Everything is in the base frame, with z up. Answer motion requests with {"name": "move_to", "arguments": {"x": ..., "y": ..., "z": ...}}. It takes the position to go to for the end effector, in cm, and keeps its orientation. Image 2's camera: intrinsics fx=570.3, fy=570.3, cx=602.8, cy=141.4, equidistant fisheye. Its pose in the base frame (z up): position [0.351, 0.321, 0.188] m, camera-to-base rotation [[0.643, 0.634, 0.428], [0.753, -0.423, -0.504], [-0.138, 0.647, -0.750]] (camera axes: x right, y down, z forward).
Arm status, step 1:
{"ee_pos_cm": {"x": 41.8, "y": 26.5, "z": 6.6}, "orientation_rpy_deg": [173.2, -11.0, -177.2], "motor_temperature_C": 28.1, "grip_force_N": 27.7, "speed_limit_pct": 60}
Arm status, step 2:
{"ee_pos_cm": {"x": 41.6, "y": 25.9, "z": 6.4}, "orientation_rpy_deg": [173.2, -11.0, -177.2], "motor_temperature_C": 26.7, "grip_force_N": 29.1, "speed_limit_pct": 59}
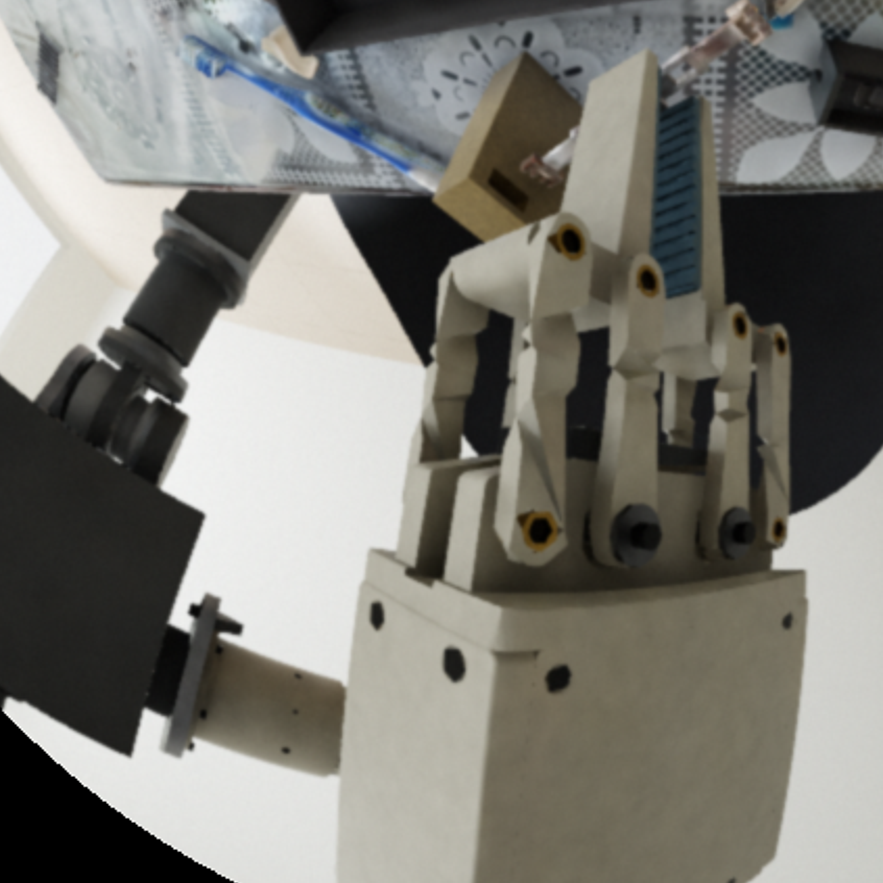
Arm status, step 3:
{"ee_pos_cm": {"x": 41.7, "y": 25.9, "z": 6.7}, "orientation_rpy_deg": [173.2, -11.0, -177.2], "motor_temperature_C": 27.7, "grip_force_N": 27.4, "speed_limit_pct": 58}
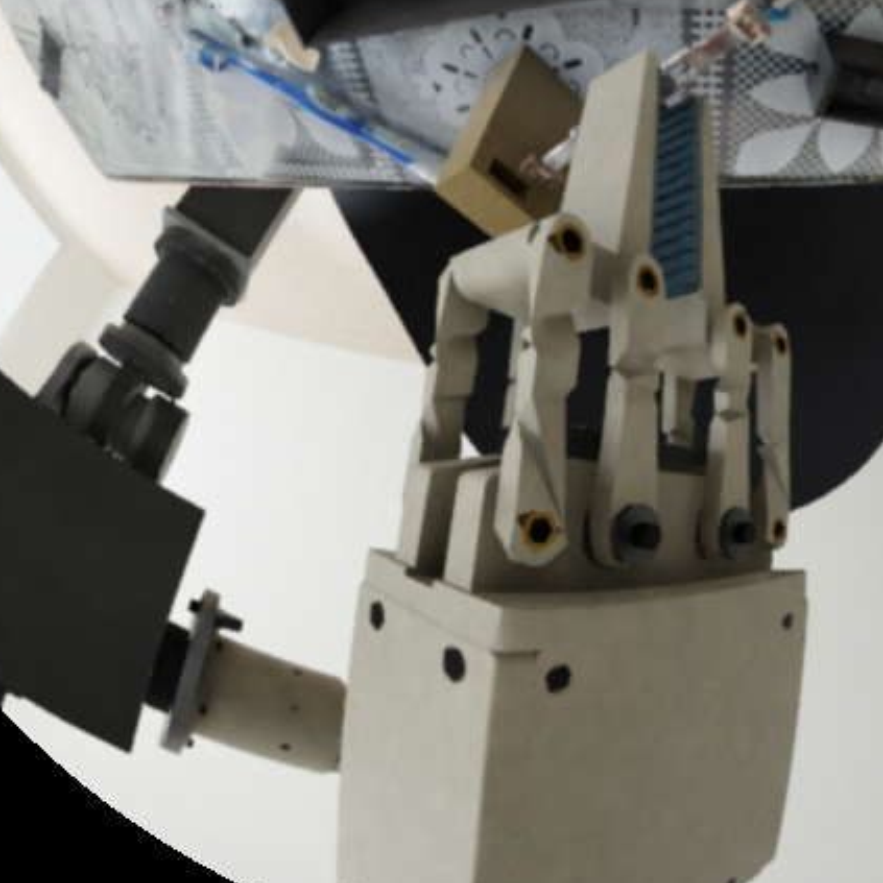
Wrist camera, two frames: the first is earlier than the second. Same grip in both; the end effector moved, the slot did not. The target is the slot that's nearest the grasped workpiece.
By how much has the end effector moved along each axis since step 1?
{"x": -0.1, "y": -0.6, "z": 0.1}
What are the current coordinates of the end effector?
{"x": 41.7, "y": 25.9, "z": 6.7}
